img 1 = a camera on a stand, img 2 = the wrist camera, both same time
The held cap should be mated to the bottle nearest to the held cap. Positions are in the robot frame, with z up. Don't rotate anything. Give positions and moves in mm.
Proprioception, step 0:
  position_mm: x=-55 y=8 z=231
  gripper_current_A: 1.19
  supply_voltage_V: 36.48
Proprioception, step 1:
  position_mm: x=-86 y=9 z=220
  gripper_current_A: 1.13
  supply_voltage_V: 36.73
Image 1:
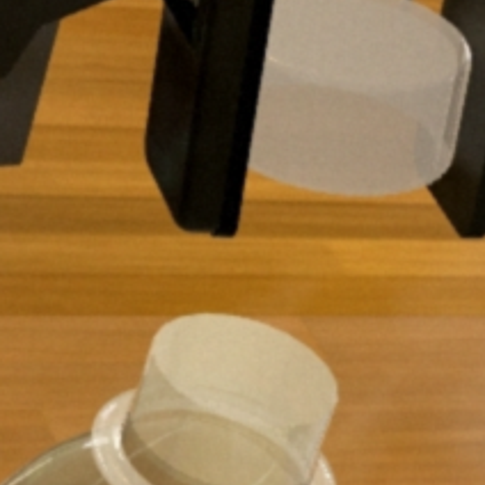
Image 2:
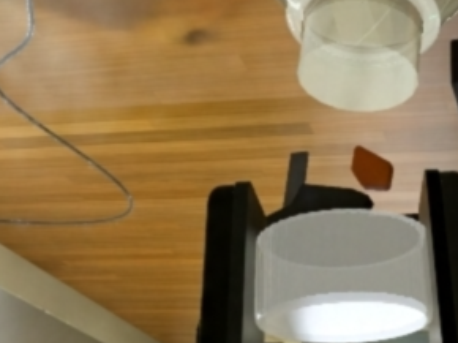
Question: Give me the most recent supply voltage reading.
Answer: 36.73 V
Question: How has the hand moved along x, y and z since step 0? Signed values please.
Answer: x=-31 y=1 z=-11
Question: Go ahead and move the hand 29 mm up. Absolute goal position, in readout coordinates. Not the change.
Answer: x=-86 y=9 z=249
